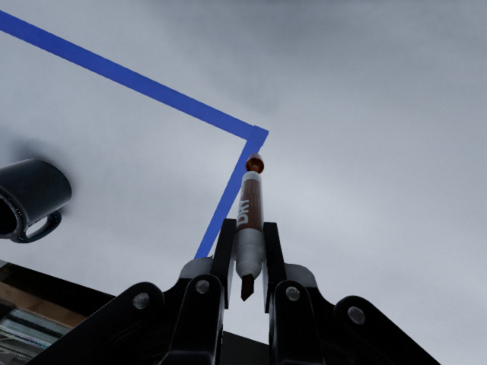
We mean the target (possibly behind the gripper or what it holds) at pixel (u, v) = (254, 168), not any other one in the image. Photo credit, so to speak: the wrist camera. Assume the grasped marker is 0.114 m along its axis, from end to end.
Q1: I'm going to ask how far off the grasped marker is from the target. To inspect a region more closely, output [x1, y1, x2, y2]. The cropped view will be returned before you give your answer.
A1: [220, 140, 320, 240]
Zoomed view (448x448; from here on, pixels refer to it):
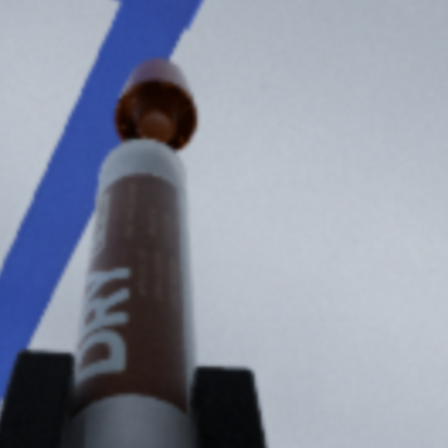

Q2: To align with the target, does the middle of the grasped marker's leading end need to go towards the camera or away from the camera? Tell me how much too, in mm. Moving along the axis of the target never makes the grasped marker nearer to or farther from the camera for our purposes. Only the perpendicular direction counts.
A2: Towards, 3.3 mm

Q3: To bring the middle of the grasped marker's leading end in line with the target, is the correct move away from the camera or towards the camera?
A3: Towards

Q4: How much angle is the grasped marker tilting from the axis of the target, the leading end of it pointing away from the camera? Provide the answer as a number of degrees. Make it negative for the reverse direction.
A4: 0.9

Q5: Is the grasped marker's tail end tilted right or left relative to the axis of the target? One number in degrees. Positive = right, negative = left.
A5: 0.8
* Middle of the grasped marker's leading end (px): (143, 178)
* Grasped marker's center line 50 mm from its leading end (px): (137, 312)
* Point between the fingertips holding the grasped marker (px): (134, 422)
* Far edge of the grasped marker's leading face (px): (140, 216)
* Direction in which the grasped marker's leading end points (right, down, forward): [0.05, -0.42, 0.90]
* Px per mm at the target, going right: 4.5
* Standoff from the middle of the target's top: 19.3 mm
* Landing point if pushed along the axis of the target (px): (145, 141)
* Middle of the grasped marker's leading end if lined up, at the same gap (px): (153, 164)
